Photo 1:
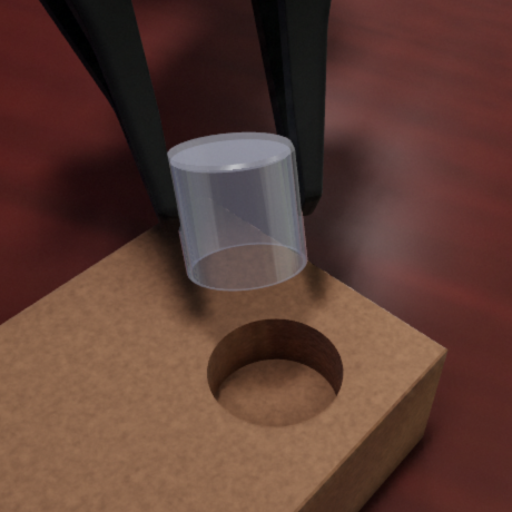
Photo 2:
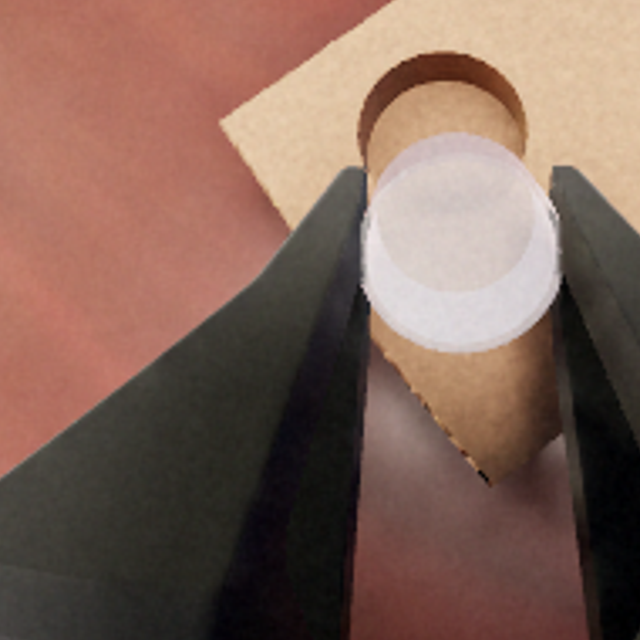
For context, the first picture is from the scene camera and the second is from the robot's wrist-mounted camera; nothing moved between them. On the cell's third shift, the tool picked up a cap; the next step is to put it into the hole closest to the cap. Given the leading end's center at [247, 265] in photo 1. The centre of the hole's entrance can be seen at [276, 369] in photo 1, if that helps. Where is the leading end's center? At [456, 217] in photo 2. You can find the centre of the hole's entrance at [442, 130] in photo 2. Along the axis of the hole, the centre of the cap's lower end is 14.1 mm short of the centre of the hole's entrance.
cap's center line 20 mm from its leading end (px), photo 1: [233, 172]
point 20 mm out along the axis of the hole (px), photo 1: [276, 307]
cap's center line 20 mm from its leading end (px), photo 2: [460, 248]
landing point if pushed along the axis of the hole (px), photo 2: [458, 235]
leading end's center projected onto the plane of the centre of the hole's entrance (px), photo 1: [249, 309]
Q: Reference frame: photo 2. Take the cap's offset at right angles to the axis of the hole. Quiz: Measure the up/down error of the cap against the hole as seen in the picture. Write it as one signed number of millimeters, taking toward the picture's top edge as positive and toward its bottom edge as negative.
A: -18 mm
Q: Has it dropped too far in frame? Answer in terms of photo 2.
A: Yes
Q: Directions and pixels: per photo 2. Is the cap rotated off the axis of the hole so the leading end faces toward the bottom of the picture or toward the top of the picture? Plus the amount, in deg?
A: up, 23°
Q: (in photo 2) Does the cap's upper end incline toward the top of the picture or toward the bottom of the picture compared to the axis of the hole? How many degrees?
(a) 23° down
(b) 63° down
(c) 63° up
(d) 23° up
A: a
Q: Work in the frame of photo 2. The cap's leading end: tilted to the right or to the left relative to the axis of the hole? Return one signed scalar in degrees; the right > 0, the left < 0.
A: -3
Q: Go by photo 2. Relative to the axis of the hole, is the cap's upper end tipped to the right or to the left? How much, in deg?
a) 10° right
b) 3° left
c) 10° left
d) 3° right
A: d
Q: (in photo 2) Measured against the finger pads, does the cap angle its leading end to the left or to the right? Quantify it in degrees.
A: 0°
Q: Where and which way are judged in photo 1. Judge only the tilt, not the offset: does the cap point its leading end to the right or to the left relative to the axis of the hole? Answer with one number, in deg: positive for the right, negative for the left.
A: 6
